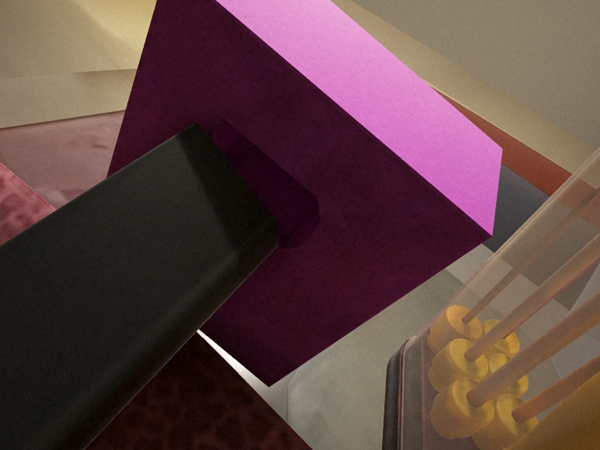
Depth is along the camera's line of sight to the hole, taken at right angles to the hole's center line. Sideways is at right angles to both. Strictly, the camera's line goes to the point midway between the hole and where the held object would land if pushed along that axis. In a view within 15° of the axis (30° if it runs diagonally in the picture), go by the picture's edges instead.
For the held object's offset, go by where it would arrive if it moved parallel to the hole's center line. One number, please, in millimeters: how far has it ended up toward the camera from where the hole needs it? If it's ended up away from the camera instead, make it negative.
-1.9 mm
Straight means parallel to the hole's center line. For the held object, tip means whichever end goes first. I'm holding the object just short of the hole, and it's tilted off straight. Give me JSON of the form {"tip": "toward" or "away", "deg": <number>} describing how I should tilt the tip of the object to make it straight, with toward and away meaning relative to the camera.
{"tip": "away", "deg": 13.2}
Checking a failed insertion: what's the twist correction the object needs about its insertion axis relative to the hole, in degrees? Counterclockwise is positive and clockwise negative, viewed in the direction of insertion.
15.1°
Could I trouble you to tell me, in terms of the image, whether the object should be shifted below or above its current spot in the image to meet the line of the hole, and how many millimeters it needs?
Below, 5.5 mm
